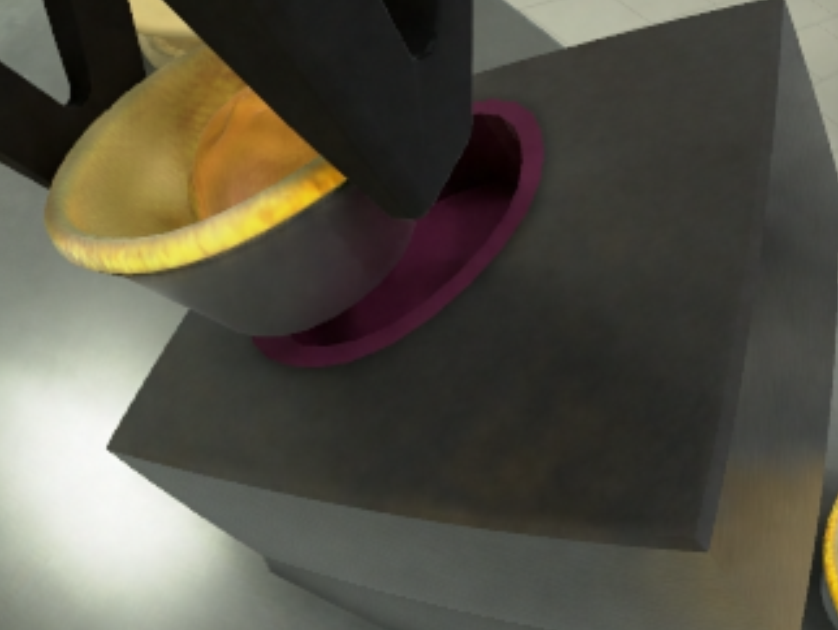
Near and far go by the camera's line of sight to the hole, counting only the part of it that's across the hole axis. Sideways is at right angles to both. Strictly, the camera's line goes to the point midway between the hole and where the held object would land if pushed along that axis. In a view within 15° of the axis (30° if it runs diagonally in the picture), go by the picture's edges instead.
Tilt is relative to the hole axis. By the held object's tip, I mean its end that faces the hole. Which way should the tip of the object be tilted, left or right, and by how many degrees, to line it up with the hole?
Right, 10 degrees
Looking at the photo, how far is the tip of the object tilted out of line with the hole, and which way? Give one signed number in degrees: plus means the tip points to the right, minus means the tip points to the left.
-10°
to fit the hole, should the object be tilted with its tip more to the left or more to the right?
right
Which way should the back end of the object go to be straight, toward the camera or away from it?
Away from the camera, by 8°.
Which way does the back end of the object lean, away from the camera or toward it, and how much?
Toward the camera, 8 degrees.
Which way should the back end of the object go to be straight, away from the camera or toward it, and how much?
Away from the camera, 8 degrees.
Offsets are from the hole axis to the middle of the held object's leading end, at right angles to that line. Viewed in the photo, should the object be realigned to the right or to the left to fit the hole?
Right
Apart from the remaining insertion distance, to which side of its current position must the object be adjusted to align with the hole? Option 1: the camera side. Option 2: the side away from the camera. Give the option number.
2
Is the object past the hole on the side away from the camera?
No
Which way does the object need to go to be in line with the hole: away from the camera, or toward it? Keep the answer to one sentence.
It needs to go away from the camera.
